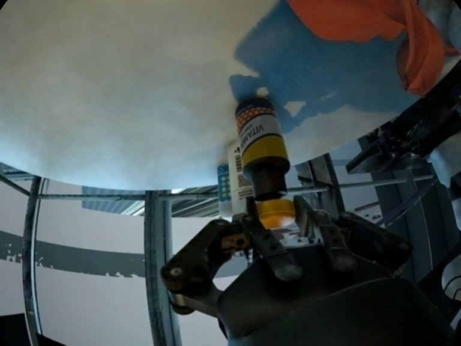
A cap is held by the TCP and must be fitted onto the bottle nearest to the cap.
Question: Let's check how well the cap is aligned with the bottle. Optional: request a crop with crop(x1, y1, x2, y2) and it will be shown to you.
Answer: crop(210, 160, 310, 260)
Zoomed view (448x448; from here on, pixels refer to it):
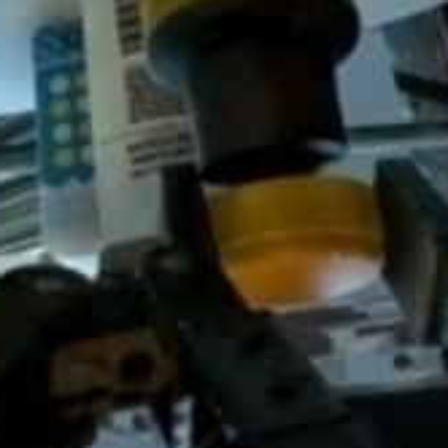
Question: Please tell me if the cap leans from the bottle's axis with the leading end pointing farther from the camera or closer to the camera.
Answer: Farther
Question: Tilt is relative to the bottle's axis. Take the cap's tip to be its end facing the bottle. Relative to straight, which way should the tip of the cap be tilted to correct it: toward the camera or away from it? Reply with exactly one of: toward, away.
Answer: toward
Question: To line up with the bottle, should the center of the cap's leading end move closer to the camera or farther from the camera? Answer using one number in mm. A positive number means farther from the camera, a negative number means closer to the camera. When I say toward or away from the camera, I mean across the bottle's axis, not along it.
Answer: -0.4
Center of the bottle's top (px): (274, 165)
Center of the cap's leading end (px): (280, 213)
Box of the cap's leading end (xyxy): [182, 175, 377, 244]
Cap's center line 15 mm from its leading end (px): (289, 283)
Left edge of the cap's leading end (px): (183, 226)
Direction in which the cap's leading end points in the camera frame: [-0.04, -0.86, 0.50]
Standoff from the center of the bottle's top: 10.0 mm
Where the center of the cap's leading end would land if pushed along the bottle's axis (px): (273, 166)
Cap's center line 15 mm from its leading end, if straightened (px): (290, 285)
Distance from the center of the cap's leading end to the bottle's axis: 0.5 mm
